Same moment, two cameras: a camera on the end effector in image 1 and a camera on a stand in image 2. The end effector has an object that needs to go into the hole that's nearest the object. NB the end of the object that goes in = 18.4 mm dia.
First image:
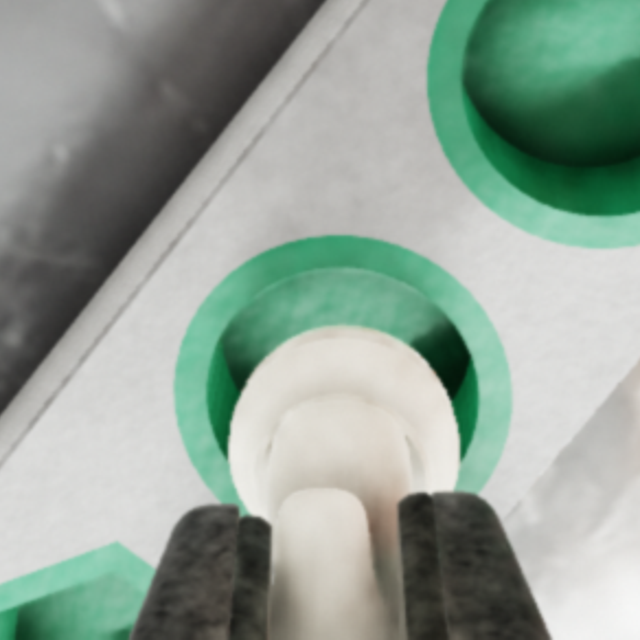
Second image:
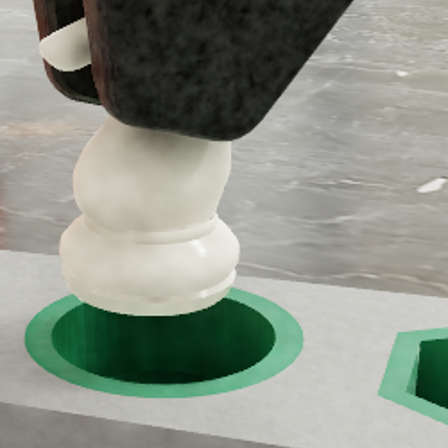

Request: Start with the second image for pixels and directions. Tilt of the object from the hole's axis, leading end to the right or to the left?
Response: Left
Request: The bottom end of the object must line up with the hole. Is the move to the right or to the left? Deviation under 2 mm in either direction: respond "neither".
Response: neither
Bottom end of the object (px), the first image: (345, 418)
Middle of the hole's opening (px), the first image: (342, 397)
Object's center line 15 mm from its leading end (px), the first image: (338, 544)
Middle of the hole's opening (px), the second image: (162, 333)
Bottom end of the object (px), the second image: (147, 285)
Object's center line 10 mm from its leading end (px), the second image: (151, 193)
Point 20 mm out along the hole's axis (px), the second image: (163, 152)
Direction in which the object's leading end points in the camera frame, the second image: [0.01, 0.90, 0.43]
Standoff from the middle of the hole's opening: 5.6 mm
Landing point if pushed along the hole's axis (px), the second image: (147, 333)
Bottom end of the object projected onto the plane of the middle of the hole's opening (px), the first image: (348, 381)
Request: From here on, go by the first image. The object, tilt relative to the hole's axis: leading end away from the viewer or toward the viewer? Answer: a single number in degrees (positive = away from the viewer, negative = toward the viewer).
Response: -2
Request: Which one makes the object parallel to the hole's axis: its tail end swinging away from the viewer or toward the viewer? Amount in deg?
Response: 2° toward
